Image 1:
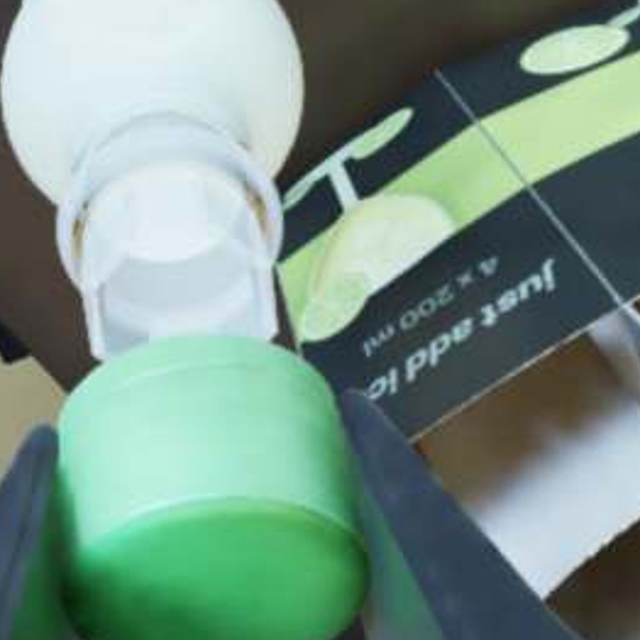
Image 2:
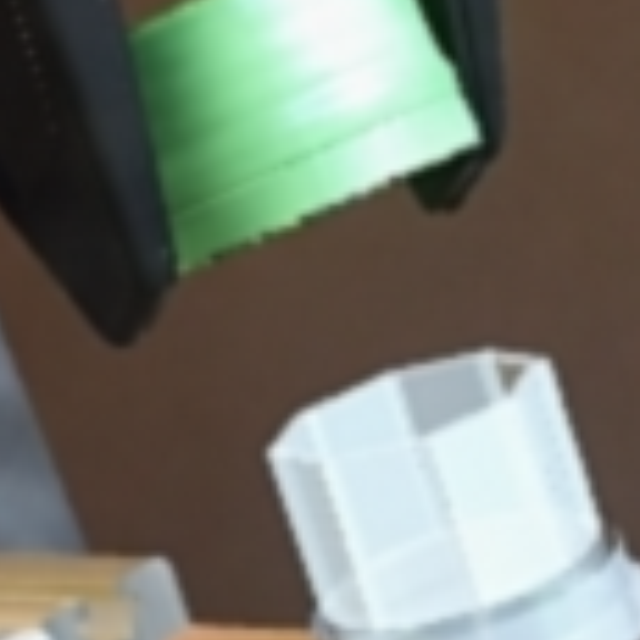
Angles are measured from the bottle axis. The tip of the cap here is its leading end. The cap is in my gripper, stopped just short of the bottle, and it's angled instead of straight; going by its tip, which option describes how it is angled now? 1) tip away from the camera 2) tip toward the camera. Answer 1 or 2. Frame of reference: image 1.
2
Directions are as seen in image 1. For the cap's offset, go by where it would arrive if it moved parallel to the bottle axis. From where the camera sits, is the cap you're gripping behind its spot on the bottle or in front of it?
Behind
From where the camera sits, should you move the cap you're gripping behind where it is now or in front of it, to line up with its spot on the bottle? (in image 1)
In front
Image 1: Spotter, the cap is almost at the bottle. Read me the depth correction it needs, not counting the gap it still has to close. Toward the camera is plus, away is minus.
+5 mm
